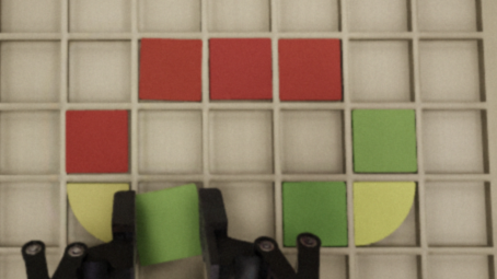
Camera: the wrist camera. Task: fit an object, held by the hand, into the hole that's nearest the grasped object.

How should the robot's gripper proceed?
Twist the object 11.2° clockwise, as seen from its rear end. Move the object 2 mm to the right and 1 mm toward the top of the picture. Then slide it straight in.

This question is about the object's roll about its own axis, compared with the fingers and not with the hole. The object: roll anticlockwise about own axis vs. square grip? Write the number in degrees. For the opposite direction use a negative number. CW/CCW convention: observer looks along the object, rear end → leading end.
9.6
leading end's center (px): [168, 223]
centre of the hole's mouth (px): [170, 214]
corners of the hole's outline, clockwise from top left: [138, 181], [203, 181], [204, 247], [138, 247]
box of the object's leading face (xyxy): [127, 182, 208, 263]
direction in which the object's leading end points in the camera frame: [0.01, 0.04, 1.00]

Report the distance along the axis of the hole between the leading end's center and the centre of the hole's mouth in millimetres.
Hard to tell when looking along the axis: roughly 0 to 19 mm. A side view would settle it.
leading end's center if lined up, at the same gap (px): [172, 220]
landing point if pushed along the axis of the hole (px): [166, 216]
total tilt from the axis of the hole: 1.4°
